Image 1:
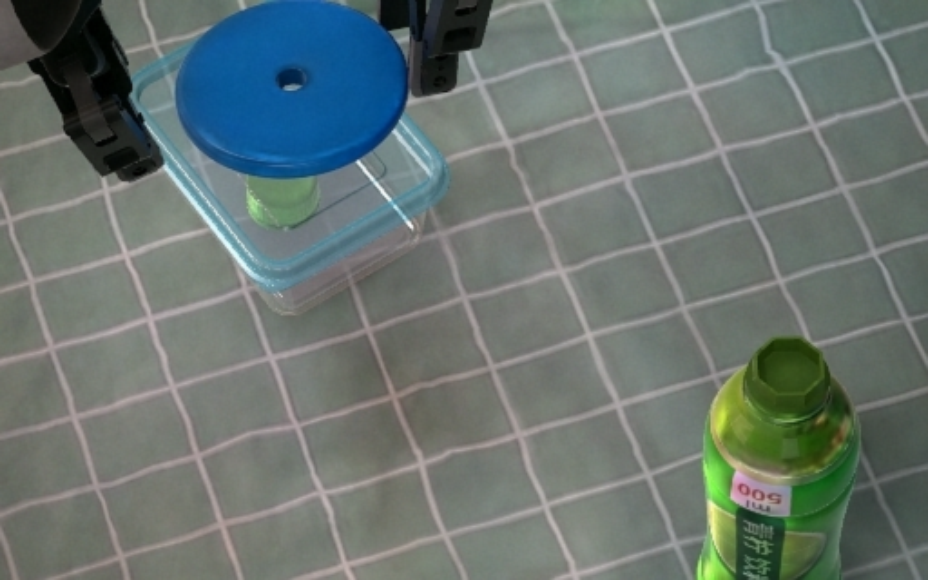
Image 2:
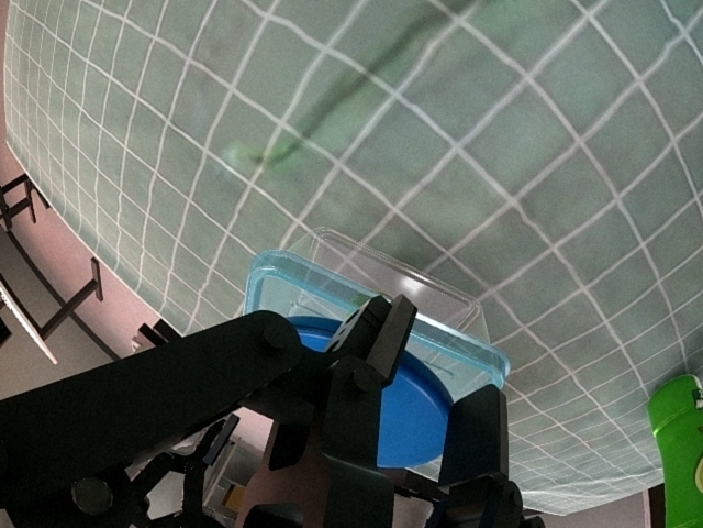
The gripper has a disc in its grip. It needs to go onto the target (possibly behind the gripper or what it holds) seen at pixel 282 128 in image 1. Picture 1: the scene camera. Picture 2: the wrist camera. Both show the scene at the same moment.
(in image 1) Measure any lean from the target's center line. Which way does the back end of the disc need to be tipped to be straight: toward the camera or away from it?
The back end needs to be tipped toward the camera.
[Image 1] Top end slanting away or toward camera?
away
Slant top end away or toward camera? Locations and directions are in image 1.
toward
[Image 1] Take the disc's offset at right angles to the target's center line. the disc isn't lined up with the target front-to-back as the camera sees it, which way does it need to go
forward, toward the camera
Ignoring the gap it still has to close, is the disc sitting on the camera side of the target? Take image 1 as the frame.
No
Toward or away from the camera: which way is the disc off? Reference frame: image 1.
Away from the camera
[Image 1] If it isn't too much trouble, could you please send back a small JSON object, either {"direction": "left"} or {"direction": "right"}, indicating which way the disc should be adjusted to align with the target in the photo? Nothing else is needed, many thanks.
{"direction": "left"}
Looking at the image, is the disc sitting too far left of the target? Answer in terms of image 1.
No
